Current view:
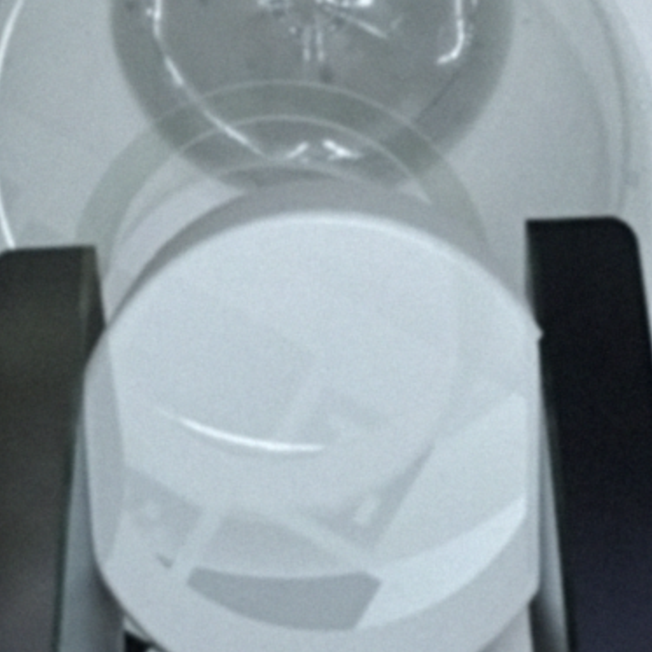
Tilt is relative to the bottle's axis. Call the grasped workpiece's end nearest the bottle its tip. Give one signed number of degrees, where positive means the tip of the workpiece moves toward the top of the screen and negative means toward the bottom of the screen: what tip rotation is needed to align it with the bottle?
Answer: 3.0
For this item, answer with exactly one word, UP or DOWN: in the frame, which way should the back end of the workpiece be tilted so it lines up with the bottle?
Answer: DOWN
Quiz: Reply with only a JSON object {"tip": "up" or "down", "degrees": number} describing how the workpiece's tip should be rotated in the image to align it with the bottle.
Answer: {"tip": "up", "degrees": 3.0}
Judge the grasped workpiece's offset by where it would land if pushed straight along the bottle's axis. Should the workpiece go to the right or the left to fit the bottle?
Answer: It should go to the left.
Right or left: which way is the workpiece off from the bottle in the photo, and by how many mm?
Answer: Right, 3.5 mm
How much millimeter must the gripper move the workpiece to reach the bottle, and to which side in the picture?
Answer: 3.5 mm to the left
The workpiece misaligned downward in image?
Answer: Yes
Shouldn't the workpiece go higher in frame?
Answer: Yes
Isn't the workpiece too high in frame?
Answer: No
